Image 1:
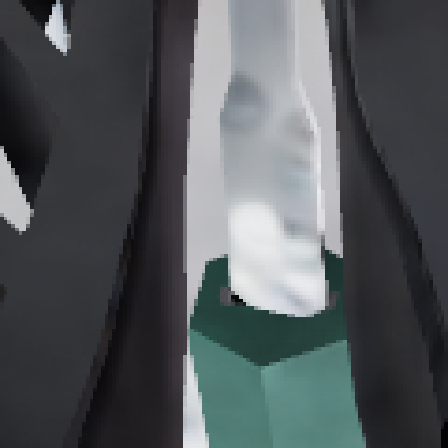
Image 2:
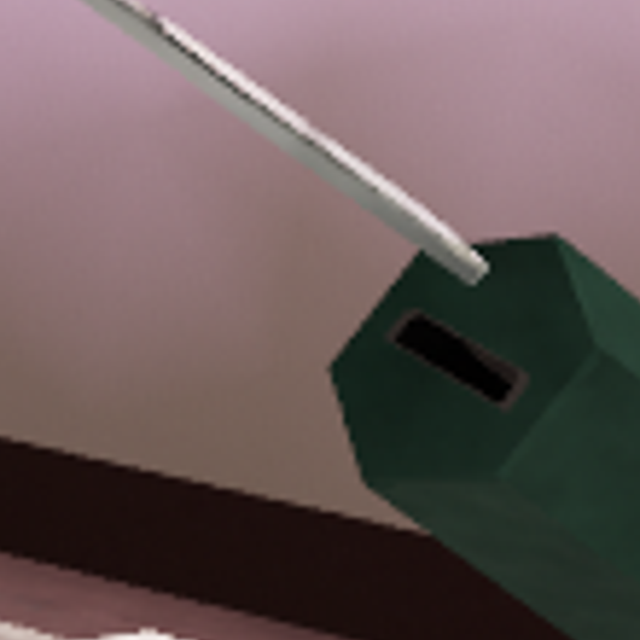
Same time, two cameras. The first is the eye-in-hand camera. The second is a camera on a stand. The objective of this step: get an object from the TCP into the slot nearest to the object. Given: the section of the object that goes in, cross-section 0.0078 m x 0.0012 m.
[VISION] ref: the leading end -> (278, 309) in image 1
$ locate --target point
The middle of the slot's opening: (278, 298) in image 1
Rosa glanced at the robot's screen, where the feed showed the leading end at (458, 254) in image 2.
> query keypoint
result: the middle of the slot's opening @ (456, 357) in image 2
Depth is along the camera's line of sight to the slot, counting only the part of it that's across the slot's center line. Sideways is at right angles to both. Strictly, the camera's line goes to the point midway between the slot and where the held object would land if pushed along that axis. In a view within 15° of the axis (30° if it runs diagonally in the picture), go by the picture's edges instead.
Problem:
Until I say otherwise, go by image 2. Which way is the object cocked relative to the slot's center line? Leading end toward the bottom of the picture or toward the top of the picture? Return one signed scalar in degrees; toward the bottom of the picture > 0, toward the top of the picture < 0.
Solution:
-2

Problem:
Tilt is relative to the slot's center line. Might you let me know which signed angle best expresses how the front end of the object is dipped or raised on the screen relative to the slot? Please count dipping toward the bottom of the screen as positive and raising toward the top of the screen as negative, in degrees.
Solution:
-2°

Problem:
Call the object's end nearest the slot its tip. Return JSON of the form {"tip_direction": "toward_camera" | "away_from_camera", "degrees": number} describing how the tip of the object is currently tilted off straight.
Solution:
{"tip_direction": "toward_camera", "degrees": 3}

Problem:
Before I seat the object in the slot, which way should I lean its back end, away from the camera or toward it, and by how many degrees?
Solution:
Toward the camera, by 3 degrees.

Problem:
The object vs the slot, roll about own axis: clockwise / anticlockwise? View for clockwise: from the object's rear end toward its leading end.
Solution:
clockwise

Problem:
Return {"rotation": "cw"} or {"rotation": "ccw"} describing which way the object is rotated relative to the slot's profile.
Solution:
{"rotation": "cw"}
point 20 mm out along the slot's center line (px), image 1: (252, 114)
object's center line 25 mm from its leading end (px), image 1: (264, 63)
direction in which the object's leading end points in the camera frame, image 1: [-0.02, 0.70, 0.71]
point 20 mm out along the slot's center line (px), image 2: (209, 164)
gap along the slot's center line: 3.1 mm
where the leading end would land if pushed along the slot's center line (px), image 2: (495, 283)
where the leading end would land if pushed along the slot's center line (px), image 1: (282, 335)
